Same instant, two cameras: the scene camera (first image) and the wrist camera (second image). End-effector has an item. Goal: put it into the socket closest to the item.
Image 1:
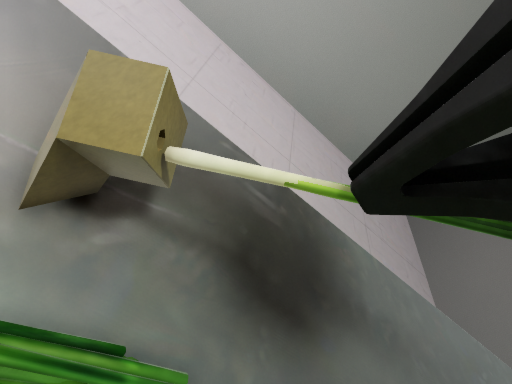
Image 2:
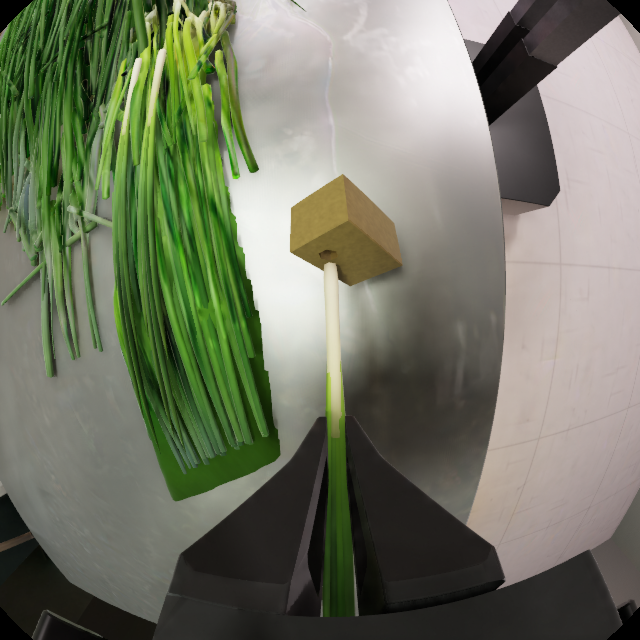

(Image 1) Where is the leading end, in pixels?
(164, 152)
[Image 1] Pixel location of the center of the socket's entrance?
(161, 140)
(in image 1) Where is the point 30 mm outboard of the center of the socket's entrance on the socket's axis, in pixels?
(242, 158)
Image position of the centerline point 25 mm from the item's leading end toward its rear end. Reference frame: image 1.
(229, 167)
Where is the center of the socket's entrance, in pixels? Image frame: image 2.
(328, 255)
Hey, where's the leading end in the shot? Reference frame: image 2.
(330, 263)
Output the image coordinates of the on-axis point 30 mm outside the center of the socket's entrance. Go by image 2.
(331, 317)
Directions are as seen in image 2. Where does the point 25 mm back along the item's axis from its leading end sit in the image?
(332, 313)
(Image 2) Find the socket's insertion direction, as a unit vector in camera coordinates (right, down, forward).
[-0.03, -0.93, 0.37]
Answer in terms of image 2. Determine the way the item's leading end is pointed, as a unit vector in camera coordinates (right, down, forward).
[-0.02, -0.93, 0.38]
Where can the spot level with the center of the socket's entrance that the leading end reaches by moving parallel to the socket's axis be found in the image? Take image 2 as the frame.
(330, 261)
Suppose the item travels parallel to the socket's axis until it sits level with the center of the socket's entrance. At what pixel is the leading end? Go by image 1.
(161, 152)
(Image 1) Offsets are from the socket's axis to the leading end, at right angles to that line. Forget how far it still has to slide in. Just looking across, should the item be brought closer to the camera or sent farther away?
closer
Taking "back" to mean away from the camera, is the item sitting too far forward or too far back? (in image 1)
too far back
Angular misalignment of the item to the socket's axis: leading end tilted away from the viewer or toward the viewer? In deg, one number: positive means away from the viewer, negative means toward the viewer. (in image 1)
1
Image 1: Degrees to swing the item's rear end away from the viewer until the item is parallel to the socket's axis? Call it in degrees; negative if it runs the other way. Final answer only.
1
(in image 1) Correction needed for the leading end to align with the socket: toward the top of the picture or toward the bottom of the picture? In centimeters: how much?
0.42 cm up
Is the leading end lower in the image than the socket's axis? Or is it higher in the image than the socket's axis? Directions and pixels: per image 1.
Lower
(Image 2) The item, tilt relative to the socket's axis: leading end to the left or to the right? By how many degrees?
1 deg right
